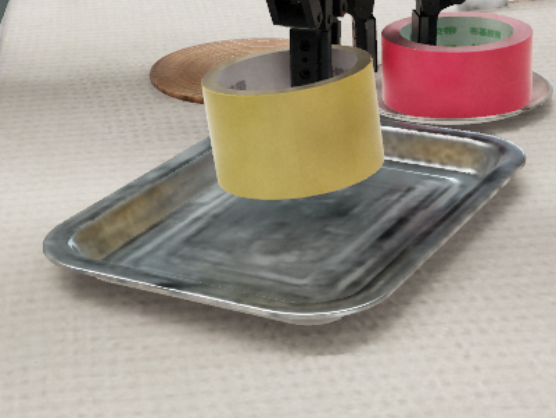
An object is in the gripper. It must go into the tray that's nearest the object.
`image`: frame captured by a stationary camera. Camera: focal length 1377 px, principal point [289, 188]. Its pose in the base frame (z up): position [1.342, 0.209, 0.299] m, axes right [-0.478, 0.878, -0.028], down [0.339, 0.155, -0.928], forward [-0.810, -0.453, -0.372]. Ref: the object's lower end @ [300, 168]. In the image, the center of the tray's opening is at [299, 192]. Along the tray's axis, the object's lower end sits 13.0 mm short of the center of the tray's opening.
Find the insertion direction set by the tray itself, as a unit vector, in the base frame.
[0.00, 0.00, -1.00]

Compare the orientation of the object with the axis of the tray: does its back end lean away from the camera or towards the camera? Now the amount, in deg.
2 degrees away

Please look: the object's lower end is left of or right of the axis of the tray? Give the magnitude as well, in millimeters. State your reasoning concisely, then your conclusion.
Lower end at [300, 168], tray at [299, 192]
Gap along the axis ≈ 13.0 mm
Pushed straight in, it lands at [301, 190]
Its miss has a component of 2.0 px right
Scale that way ≈ 1.83 px/mm
Offset = 2.0 / 1.83 = 1.1 mm
So: 1.1 mm right

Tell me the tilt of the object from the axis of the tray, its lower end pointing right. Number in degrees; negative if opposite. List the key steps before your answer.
Lower end at [300, 168]
50 mm back along its center line: [287, 80]
If it were straight, that would be at [298, 80]
The difference has a component of 10.6 px left
At about 1.89 px/mm, that's 10.6 / 1.89 = 5.6 mm
Its back end leans asin(5.6 / 50) = 6° that way, so its lower end points right
So: 6

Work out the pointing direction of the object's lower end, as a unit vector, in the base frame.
[-0.03, 0.11, -0.99]

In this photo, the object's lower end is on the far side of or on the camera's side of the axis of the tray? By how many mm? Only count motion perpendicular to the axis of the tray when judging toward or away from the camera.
3.0 mm to the far side

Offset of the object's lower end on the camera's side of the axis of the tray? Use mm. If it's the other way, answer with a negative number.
-3.0

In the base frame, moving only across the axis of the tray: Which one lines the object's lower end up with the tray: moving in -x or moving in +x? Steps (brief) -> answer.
Move right ≈ -1.1 mm, along [-0.48, 0.88, 0.00]
Move away from the camera ≈ -3.0 mm, along [-0.88, -0.48, 0.00]
x: -1.1 × -0.48 + -3.0 × -0.88 = 3.2 mm
So: +x

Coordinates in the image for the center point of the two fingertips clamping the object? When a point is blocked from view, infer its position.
[315, 75]

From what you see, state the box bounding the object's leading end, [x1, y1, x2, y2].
[217, 139, 383, 199]

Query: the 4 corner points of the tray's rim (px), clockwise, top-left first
[44, 247], [273, 109], [517, 145], [336, 311]

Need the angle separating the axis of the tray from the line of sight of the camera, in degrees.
68

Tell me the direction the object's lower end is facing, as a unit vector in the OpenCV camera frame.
[0.14, 0.93, 0.34]

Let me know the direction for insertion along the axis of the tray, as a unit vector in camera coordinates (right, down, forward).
[0.03, 0.93, 0.37]

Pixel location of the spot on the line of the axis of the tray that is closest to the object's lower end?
[298, 170]
